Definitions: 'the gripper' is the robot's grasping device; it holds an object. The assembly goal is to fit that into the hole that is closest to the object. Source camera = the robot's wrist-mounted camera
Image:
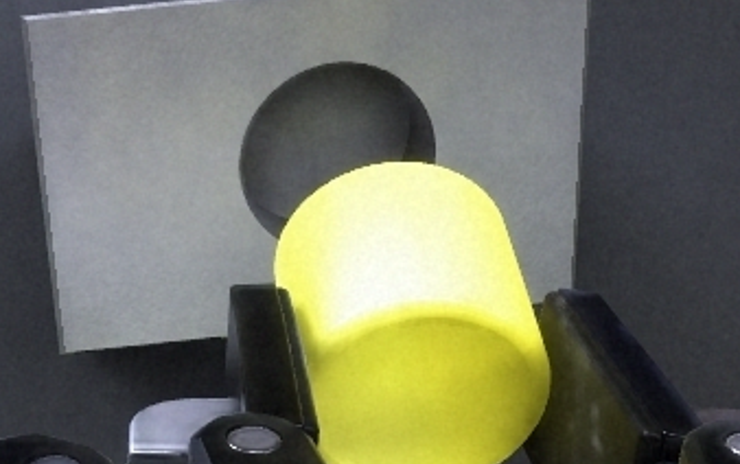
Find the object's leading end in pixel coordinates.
[390, 261]
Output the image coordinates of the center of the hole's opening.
[337, 161]
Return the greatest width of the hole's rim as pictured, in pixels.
203 px
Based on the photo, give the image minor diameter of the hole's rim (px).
185 px
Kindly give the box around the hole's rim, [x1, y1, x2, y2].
[239, 62, 435, 254]
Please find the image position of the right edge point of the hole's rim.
[435, 159]
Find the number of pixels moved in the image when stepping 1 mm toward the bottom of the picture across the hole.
6.0
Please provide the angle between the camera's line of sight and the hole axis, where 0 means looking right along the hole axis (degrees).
20 degrees
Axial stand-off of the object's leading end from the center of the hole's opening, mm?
45.9 mm
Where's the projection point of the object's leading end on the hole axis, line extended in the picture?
[406, 257]
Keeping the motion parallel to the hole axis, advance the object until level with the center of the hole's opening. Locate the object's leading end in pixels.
[324, 164]
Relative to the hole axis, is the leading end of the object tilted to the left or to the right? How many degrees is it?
right, 5 degrees
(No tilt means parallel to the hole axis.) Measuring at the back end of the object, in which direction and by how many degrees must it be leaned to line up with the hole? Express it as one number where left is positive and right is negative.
-5°
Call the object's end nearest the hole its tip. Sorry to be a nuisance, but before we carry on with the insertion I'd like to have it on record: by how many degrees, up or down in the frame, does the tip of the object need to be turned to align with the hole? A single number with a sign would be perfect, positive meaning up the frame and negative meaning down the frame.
-15°
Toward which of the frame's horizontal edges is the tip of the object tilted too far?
Toward the top edge
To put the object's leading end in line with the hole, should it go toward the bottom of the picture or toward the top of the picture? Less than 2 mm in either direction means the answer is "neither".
neither
